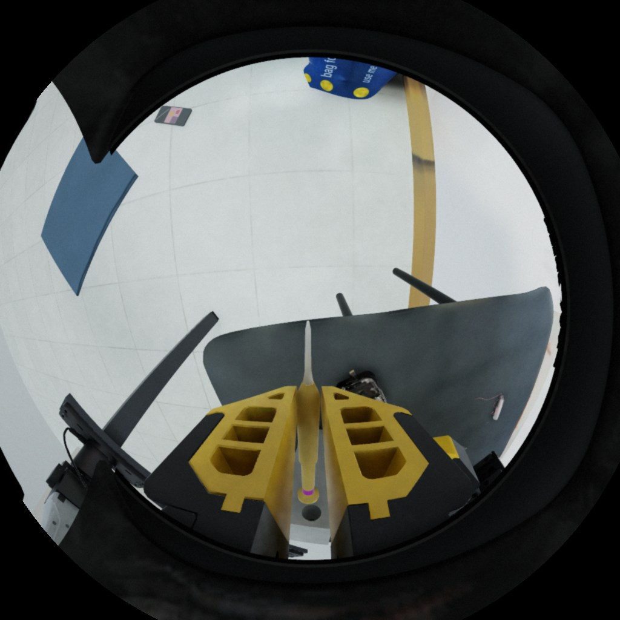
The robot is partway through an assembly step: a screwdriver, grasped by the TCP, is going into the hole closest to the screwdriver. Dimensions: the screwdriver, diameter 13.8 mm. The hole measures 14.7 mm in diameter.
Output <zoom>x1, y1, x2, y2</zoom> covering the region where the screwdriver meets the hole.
<zoom>270, 450, 370, 550</zoom>
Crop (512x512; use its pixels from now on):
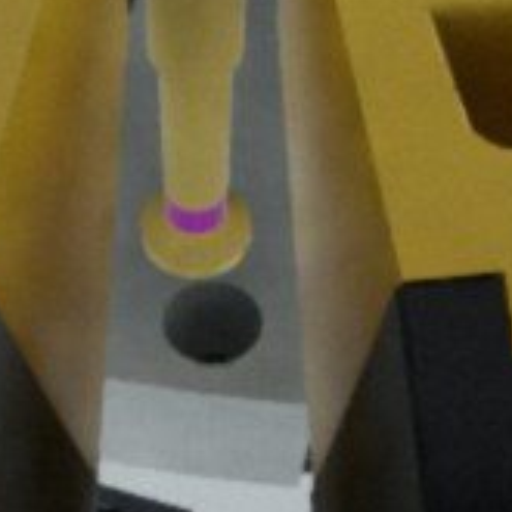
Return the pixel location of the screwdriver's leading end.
[196, 235]
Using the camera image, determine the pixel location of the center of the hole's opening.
[212, 322]
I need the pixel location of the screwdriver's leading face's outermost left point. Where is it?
[141, 236]
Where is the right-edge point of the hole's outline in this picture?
[262, 320]
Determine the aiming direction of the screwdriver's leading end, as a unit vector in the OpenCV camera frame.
[0.00, 0.93, 0.36]
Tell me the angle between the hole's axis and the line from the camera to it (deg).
21
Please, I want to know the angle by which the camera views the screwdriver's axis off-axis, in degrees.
24
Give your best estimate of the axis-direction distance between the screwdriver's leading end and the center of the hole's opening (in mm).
33.8
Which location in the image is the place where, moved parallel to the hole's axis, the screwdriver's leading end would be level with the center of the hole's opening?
[199, 321]
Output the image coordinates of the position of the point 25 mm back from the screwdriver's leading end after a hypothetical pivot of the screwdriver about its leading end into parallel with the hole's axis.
[193, 150]
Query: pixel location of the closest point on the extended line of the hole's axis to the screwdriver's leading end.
[211, 236]
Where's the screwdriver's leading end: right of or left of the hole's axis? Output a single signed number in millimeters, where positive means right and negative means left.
-1.9
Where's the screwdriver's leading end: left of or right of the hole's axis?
left
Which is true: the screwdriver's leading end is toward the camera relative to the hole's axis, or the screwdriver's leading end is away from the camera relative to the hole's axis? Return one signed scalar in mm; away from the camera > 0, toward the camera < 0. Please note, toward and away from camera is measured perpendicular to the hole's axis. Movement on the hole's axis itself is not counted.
0.2
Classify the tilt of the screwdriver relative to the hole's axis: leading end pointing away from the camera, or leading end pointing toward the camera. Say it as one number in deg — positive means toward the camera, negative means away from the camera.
-1
